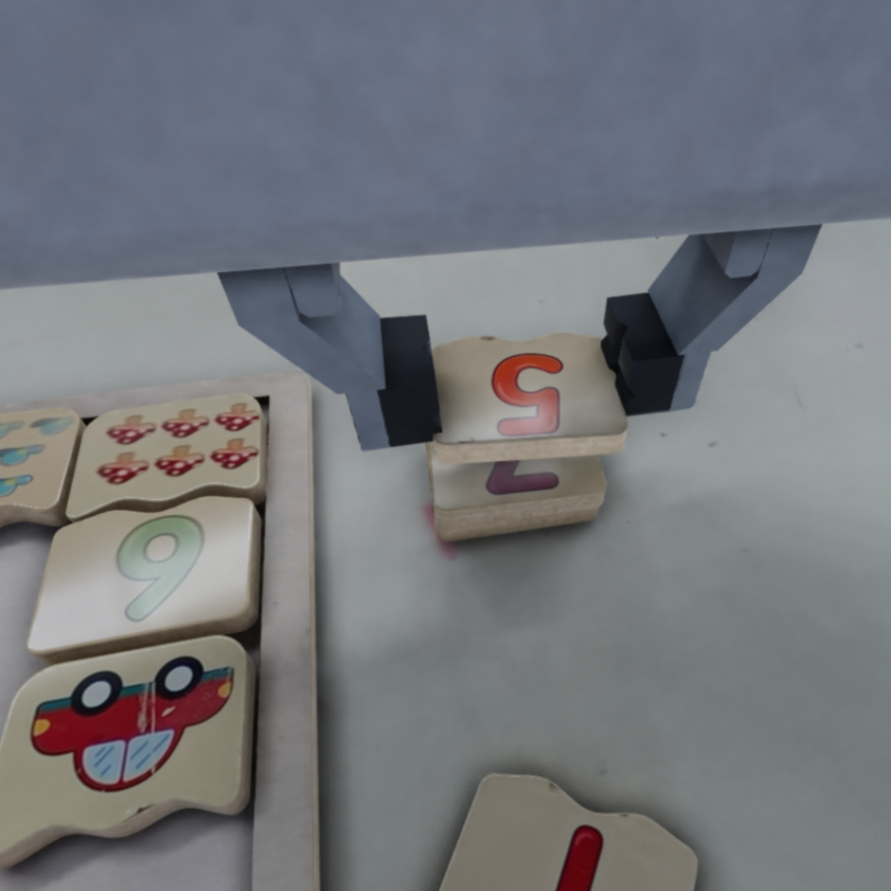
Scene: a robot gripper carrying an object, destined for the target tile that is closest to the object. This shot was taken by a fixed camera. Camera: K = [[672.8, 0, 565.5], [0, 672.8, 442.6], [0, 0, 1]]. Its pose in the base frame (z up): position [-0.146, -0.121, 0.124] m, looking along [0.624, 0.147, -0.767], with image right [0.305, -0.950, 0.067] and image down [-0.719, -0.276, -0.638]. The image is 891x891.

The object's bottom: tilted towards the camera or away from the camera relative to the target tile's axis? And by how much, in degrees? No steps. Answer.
Away, 1°
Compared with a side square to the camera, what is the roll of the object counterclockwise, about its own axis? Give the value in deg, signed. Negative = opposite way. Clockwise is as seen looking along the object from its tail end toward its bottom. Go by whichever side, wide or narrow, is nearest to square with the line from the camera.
6
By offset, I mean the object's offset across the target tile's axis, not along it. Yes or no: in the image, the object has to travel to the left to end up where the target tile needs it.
Yes
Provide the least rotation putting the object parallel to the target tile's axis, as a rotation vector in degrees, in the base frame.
[0, 1, 0]
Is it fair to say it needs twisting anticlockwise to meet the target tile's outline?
Yes
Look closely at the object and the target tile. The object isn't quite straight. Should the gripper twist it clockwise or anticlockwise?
anticlockwise
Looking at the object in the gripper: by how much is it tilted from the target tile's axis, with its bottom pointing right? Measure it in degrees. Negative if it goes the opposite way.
0
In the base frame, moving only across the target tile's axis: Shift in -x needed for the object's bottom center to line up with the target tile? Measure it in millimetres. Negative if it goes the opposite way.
1
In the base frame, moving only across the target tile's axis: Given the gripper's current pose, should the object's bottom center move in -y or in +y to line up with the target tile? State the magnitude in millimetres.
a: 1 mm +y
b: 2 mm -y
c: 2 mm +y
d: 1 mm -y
c
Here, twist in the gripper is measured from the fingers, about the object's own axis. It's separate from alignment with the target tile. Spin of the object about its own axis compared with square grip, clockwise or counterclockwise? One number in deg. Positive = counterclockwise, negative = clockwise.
-5
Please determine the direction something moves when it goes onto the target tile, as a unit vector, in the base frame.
[0.00, 0.00, -1.00]
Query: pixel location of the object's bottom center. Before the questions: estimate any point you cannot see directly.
[525, 403]
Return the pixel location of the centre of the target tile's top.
[513, 448]
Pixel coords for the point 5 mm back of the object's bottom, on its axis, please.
[526, 386]
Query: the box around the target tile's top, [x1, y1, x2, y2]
[425, 396, 605, 512]
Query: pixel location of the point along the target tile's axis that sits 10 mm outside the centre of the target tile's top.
[513, 416]
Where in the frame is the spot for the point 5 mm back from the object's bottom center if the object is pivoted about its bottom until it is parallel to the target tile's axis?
[526, 385]
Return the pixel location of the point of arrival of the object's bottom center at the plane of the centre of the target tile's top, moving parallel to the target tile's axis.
[524, 446]
